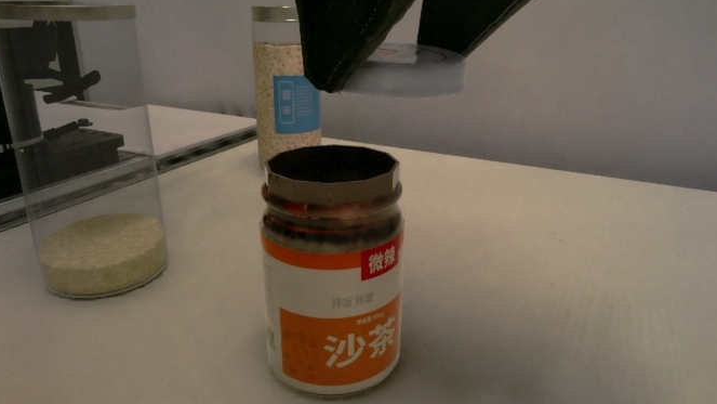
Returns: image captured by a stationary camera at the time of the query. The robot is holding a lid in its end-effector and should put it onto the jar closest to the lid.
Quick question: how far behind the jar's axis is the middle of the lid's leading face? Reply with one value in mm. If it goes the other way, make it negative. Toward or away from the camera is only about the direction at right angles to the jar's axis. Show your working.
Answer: Leading end at (386, 80), jar at (332, 161)
Gap along the axis ≈ 32.9 mm
Pushed straight on, it lands at (384, 158)
Its miss has a component of 3.3 px away from the viewer
Scale that way ≈ 0.7 px/mm
Offset = 3.3 / 0.7 = 4.7 mm
Answer: 4.7
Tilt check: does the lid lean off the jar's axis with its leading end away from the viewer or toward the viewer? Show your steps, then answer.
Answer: If it were straight, the lid would be seen about 82° from end-on
It's seen about 79° from end-on
Its rear end leans 82 - 79 = 3° toward the viewer, so its leading end points away from the viewer
Answer: away
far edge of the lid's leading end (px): (383, 66)
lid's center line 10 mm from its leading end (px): (388, 54)
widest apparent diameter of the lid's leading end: 157 px
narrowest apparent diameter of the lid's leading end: 31 px
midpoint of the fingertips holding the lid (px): (399, 84)
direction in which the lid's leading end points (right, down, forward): [-0.07, 0.92, 0.38]
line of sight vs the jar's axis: 73°
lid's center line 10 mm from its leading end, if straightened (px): (387, 54)
